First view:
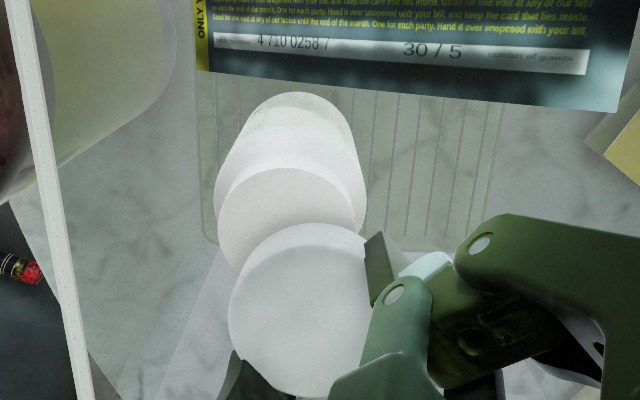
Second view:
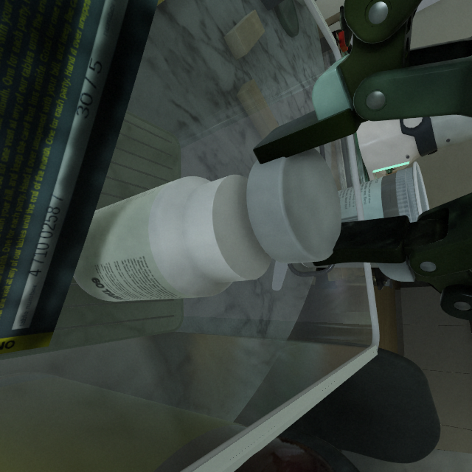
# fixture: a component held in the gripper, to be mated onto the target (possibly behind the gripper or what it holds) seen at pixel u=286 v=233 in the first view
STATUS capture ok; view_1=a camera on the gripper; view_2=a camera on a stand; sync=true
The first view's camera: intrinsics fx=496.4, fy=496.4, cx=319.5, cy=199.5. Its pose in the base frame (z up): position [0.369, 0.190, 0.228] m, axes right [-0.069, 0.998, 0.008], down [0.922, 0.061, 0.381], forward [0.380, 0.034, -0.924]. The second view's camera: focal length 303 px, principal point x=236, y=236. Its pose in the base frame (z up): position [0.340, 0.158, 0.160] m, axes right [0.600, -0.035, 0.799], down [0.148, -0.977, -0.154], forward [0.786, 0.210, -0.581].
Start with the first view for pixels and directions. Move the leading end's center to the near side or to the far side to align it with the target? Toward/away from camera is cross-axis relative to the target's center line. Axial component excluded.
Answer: Near side
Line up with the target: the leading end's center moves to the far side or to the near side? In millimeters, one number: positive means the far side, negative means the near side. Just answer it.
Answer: -17.5
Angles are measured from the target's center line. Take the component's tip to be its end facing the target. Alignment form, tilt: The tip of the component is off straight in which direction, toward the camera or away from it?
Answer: The tip is off straight by 6.4° away from the camera.
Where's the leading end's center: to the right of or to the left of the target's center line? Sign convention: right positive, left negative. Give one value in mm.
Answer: 9.7
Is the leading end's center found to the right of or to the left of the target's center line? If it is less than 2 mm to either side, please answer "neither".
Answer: Right
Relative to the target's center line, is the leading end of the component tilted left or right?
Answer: Right
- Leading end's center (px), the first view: x=316, y=297
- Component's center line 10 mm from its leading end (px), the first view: x=314, y=314
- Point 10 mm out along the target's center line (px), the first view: x=284, y=249
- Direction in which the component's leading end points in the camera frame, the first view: [0.03, -0.27, 0.96]
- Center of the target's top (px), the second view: x=247, y=226
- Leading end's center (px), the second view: x=282, y=208
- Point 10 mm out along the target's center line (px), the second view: x=270, y=221
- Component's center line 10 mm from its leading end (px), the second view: x=303, y=203
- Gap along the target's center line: 6.4 mm
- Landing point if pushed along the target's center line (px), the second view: x=269, y=211
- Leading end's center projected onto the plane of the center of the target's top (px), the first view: x=316, y=286
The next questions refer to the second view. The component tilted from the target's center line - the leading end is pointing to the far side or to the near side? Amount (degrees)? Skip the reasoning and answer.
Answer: 6.9 deg to the far side
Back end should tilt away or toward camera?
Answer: away
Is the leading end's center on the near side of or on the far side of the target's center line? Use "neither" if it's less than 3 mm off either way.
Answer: Far side
